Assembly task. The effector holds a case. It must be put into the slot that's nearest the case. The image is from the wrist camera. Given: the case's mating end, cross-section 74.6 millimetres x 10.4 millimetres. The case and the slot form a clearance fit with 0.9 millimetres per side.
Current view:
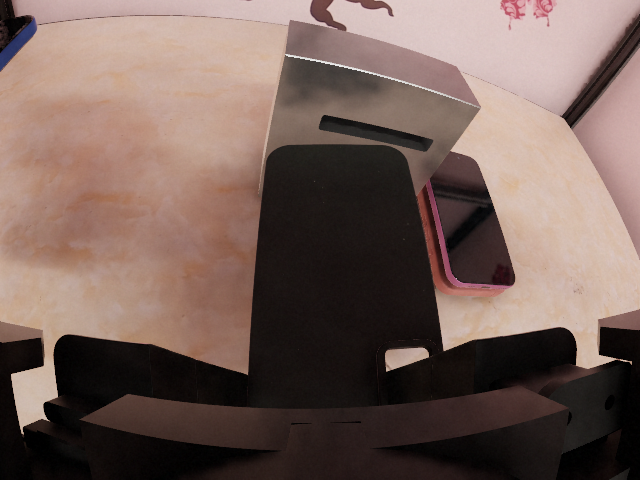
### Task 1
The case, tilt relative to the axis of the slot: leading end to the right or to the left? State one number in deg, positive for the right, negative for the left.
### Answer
0.4
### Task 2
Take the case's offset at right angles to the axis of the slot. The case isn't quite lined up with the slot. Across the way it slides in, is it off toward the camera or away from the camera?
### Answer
toward
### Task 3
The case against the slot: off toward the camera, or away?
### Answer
toward the camera
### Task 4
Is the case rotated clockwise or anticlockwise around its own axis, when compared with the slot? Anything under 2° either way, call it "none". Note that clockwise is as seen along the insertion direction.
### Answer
anticlockwise
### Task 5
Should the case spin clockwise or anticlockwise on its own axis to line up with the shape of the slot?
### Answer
clockwise
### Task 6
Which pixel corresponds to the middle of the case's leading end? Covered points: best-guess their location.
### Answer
[336, 149]
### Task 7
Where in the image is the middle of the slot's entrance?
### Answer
[378, 133]
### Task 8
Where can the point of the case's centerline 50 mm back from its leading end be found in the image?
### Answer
[341, 225]
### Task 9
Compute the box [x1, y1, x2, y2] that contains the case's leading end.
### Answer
[280, 143, 392, 157]
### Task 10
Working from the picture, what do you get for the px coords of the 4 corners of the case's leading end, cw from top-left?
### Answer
[280, 143], [392, 143], [389, 157], [281, 157]
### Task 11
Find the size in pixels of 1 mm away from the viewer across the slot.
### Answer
1.2
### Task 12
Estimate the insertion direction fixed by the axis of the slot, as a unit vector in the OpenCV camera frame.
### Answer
[-0.02, -0.86, 0.51]
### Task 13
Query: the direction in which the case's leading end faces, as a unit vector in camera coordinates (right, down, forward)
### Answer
[-0.01, -0.86, 0.51]
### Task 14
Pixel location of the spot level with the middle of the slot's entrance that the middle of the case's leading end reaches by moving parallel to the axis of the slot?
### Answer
[333, 119]
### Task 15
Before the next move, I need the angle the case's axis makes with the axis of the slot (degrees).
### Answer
0.5°
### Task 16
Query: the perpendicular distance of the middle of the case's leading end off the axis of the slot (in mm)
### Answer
30.8 mm
